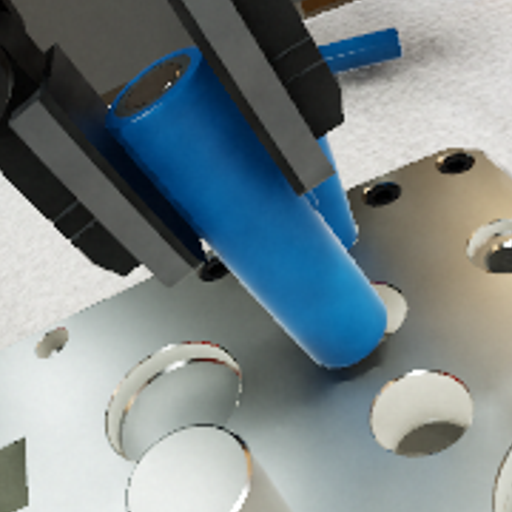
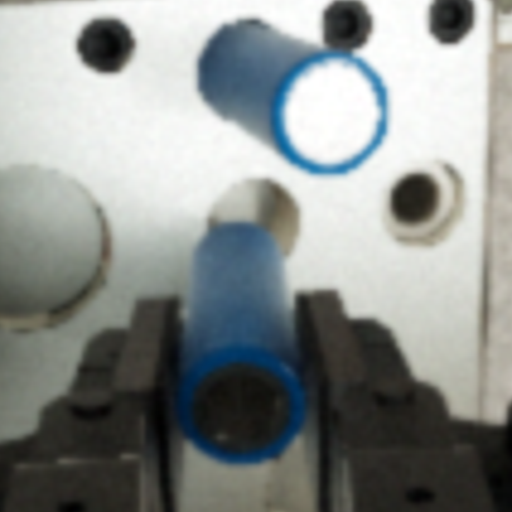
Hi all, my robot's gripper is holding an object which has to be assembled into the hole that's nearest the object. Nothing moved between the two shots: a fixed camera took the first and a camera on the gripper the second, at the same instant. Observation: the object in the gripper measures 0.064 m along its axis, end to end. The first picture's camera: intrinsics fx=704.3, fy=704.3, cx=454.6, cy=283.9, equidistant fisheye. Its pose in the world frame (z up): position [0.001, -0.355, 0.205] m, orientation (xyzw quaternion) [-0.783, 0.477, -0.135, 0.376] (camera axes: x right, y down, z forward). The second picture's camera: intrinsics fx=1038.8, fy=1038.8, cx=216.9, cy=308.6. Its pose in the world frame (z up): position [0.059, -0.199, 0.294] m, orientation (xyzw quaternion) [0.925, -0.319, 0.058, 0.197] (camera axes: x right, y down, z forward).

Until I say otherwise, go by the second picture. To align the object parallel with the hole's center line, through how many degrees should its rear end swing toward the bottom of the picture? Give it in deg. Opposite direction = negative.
-1
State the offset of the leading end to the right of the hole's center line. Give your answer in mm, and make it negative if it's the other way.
-4.2
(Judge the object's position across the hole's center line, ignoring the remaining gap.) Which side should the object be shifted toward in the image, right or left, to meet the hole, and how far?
Right, 4.2 mm
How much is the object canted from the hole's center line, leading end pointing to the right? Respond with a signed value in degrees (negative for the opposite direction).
14
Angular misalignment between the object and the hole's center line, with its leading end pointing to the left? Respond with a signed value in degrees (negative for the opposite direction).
-14
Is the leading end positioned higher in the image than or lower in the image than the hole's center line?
Lower
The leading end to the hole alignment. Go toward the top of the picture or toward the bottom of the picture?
Up
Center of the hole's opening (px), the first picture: (362,313)
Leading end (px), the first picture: (348,330)
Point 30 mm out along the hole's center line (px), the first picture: (323,199)
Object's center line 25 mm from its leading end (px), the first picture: (282,251)
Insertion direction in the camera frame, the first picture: [0.15, 0.72, 0.68]
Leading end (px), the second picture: (237,264)
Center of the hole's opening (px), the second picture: (254,226)
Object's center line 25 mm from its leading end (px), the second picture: (238,309)
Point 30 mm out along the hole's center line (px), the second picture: (301,271)
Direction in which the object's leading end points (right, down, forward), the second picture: [0.01, -0.35, 0.94]
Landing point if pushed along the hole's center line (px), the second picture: (233,259)
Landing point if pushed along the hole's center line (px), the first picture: (352,341)
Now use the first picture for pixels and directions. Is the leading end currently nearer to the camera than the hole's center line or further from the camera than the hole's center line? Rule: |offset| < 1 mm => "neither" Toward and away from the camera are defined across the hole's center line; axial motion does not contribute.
Nearer
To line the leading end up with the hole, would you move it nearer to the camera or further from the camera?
Further
